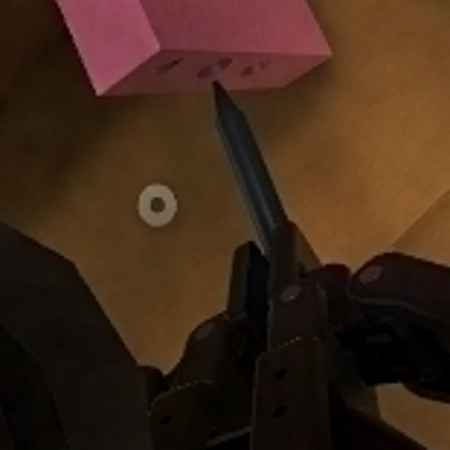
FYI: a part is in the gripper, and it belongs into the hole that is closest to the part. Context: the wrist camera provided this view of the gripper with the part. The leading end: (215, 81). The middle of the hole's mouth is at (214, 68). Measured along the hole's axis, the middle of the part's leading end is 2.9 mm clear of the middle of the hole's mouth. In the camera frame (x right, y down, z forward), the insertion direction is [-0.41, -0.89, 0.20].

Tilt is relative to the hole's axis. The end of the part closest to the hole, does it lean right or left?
It leans right.

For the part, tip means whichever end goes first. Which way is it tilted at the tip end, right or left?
right

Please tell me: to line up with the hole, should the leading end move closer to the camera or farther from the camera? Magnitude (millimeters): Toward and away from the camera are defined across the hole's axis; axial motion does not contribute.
Unclear from this view: probably between 13 mm closer and 1 mm farther. I'd look again from closer, or from another side.

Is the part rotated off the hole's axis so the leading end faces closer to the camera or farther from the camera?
Farther

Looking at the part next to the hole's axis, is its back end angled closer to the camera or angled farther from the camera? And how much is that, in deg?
13 deg closer

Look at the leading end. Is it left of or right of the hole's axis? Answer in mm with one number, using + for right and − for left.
-2

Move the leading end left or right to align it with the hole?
Right

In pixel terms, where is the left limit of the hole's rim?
(196, 76)

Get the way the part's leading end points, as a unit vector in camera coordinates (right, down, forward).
[-0.32, -0.85, 0.41]

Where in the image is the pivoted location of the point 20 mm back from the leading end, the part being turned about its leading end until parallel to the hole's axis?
(240, 136)

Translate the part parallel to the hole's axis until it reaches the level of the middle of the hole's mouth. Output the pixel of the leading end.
(211, 73)
